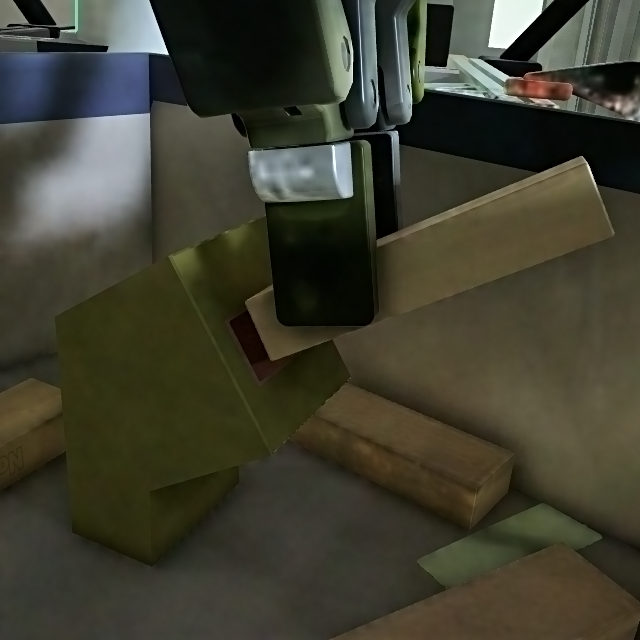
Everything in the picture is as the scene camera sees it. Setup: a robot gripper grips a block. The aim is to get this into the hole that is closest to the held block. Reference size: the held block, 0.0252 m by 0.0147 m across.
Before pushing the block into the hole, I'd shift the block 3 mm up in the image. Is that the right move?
Not yet. That move goes the wrong way. Swing the block's rear end 11.6° toward the camera, pivoting on its leading end. Shift the block 3 mm down in the image. Then guide it straight in.
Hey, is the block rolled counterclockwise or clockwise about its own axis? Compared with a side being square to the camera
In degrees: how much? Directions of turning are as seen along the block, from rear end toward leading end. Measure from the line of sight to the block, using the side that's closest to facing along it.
Counterclockwise, 6.3°
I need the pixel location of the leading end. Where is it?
[276, 317]
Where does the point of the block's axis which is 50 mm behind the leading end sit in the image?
[477, 239]
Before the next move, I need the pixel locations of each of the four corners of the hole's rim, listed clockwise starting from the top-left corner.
[228, 321], [284, 287], [311, 341], [259, 382]
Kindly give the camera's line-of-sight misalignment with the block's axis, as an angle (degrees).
66.0°
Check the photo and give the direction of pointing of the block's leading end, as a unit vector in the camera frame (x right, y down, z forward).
[-0.87, 0.33, 0.36]
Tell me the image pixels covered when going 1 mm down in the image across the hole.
4.2
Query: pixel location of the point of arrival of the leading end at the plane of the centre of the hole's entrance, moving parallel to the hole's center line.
[267, 321]
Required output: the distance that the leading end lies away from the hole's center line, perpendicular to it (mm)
3 mm
